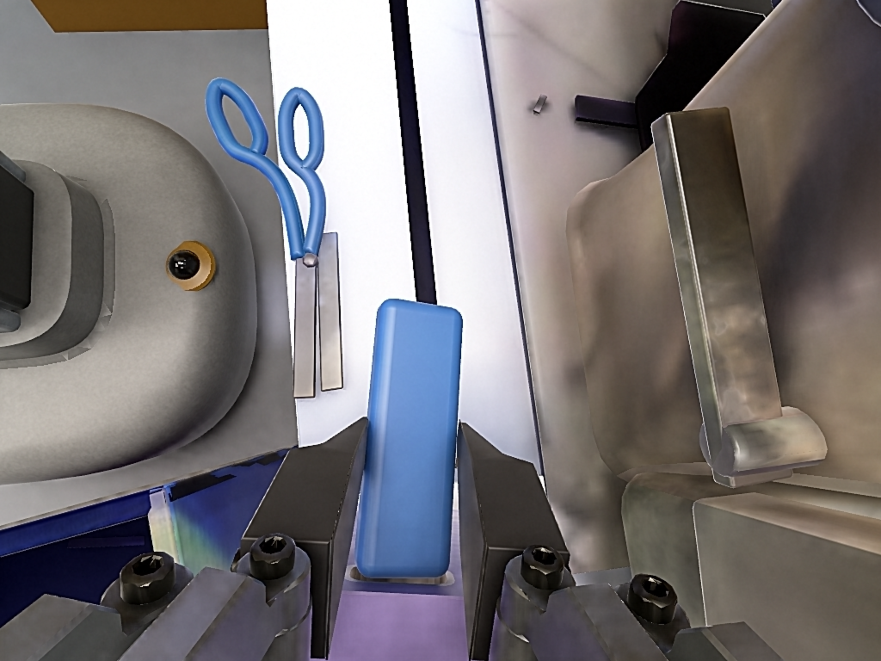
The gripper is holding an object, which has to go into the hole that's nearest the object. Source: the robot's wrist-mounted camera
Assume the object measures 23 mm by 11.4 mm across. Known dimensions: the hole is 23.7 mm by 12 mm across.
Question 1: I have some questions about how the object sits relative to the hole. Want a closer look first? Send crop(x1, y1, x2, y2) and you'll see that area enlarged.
crop(270, 230, 690, 650)
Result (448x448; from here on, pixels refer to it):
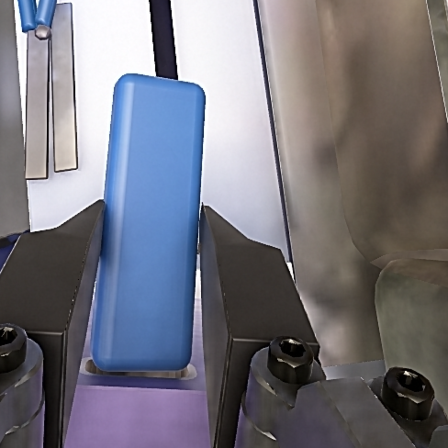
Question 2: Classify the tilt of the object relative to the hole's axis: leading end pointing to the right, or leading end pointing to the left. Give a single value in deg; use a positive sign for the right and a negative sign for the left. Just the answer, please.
0
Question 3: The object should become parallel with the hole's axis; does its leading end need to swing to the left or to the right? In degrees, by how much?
0°
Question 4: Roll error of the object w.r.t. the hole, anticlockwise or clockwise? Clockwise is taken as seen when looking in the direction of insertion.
anticlockwise
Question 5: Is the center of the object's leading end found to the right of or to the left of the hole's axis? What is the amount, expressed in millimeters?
1 mm right
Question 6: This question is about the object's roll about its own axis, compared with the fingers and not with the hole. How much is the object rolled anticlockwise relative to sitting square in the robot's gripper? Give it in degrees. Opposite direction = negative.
13
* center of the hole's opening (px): x=137, y=367
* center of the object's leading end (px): x=140, y=369
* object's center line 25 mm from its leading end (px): x=148, y=255
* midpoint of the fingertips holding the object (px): x=150, y=211
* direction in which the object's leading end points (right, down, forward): [-0.07, 0.98, -0.20]
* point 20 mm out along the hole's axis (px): x=144, y=277
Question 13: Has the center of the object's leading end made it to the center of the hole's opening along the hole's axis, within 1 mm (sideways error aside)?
yes
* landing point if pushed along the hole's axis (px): x=140, y=370
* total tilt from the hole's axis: 1°
